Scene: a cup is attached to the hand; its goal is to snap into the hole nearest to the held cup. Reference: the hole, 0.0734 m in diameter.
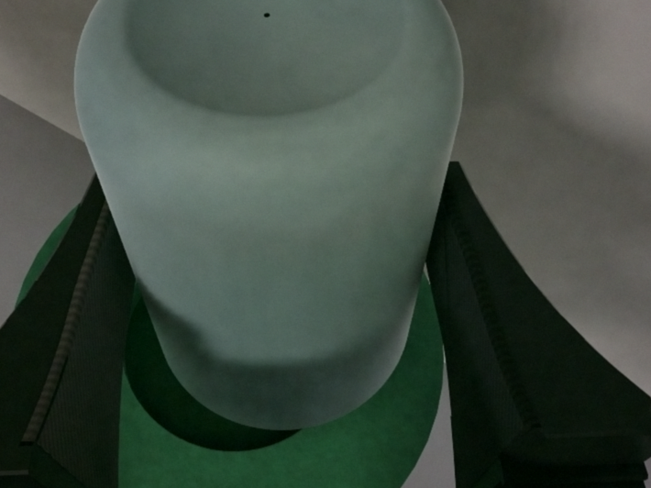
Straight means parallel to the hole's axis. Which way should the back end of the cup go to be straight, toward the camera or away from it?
Toward the camera, by 7°.

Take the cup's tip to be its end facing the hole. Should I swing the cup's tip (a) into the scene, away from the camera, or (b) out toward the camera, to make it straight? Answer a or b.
a

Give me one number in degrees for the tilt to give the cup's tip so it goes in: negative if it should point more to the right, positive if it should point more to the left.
+11°

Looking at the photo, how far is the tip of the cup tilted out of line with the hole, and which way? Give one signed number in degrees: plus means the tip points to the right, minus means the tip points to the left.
11°

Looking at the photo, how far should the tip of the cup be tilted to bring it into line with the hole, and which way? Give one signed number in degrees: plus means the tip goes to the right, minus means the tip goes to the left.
-11°

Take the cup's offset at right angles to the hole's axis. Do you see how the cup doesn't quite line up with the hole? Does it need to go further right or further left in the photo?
It needs to go further left.

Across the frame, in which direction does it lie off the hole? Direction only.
right

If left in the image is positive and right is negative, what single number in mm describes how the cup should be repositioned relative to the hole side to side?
+11.2 mm

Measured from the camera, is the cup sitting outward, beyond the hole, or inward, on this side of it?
Outward
